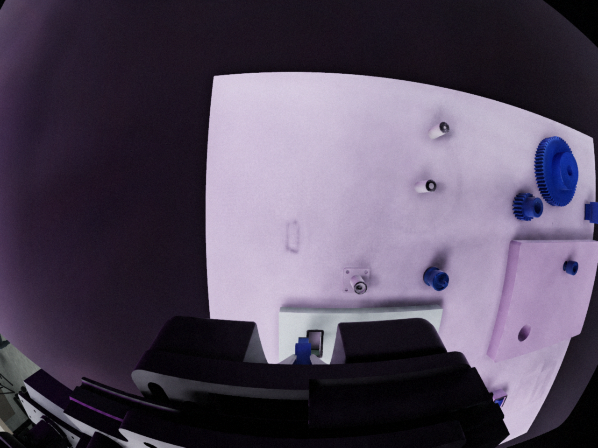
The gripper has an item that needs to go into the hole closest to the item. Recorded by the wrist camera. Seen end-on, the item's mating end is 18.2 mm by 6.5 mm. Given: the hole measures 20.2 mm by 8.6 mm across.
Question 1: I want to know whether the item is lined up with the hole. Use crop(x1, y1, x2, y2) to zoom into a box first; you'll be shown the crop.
crop(240, 290, 340, 390)
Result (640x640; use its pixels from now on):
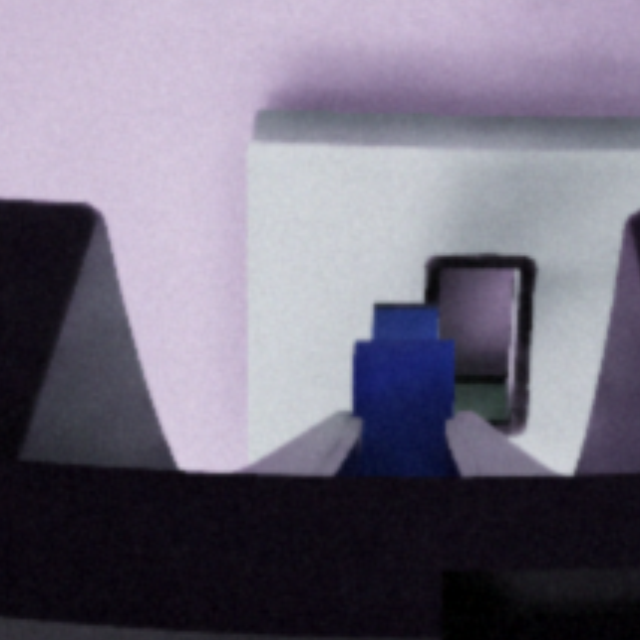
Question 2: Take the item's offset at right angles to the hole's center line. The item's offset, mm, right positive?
-7.2 mm
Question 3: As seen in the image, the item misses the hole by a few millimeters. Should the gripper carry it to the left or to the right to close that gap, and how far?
To the right, 7.2 mm
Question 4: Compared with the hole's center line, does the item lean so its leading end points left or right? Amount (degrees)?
right, 1°
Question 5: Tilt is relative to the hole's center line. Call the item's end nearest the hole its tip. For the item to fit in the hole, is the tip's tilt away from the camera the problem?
No
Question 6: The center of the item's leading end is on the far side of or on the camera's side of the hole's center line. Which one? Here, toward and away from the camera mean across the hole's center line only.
camera's side
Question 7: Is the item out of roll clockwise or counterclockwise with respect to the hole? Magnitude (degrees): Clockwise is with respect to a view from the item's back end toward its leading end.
counterclockwise, 2°
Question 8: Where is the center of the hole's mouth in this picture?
(476, 348)
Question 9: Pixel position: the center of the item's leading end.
(407, 375)
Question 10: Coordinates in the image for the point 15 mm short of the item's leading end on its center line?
(404, 464)
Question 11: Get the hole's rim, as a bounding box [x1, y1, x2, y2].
[432, 267, 521, 425]
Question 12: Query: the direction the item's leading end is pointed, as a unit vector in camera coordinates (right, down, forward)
[0.03, -0.16, 0.99]
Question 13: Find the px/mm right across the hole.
9.4
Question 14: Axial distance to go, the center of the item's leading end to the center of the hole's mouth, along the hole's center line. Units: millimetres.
9.7 mm
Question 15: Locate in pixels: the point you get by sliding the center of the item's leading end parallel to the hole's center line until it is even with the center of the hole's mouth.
(407, 328)
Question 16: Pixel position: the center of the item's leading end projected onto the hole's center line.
(479, 395)
